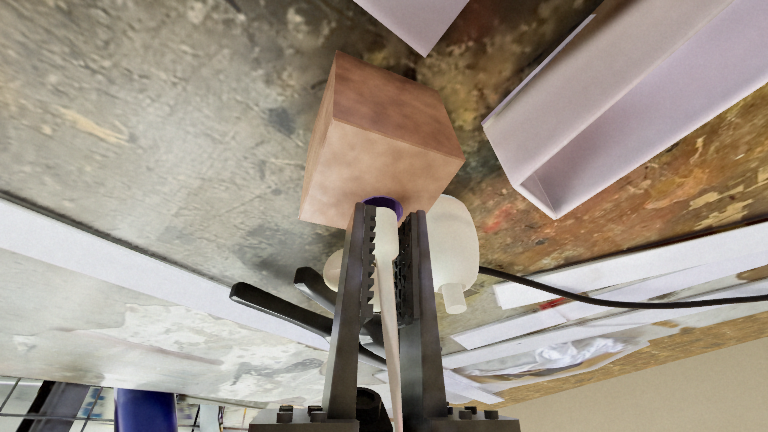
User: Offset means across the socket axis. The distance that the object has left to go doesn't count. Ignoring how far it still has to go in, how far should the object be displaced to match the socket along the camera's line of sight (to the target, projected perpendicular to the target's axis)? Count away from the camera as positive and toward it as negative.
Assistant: +1.9 mm
